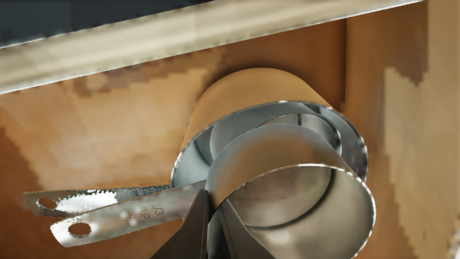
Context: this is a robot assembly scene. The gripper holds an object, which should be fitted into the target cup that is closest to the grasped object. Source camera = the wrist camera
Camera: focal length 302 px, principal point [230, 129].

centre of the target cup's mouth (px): [271, 184]
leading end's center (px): [271, 180]
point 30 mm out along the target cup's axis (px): [290, 241]
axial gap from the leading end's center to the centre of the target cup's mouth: 6 mm
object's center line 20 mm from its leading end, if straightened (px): [284, 218]
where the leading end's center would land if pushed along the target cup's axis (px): [268, 171]
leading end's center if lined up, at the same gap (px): [274, 193]

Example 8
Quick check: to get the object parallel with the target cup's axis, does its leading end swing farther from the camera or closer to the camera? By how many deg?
4 deg closer

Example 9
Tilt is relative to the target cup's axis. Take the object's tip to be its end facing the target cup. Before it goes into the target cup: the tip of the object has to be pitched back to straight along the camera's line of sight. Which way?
Toward the lens

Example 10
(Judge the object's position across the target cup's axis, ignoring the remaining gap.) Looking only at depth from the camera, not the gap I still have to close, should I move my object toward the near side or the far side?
Toward the far side.

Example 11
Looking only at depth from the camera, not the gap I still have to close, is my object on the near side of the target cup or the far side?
It's on the near side.
